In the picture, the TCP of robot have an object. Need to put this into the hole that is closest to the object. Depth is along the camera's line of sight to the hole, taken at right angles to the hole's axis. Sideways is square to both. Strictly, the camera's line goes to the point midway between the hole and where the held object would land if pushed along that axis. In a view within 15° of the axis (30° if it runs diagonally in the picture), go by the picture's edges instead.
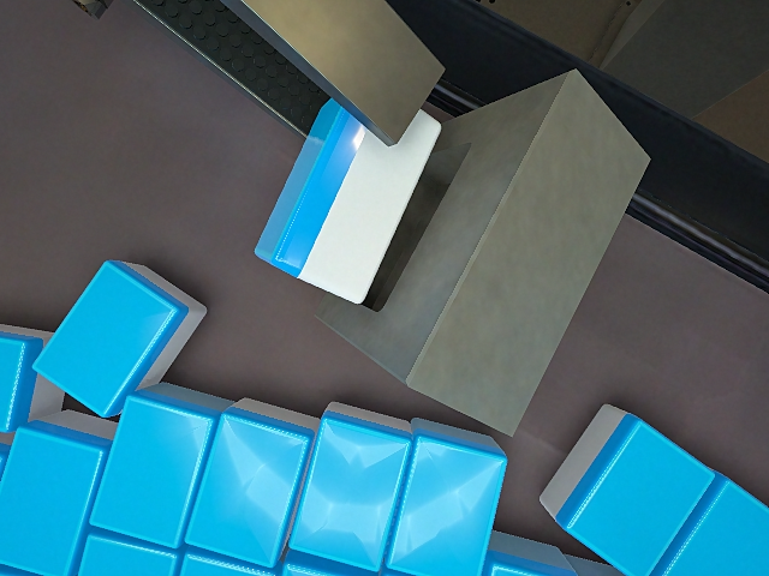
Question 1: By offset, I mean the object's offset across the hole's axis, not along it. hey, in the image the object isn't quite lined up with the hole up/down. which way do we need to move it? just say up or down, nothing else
up
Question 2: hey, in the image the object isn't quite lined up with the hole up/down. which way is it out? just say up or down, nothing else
down
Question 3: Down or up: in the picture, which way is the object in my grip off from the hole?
down
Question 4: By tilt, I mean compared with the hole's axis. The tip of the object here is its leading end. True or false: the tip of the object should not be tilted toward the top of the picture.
True
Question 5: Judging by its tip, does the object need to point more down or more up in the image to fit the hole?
down
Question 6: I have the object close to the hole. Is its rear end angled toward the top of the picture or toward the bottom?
Bottom
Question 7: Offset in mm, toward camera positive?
1.5 mm
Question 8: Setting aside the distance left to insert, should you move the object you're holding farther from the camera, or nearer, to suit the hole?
Farther
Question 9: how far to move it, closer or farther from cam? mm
farther, 1.5 mm
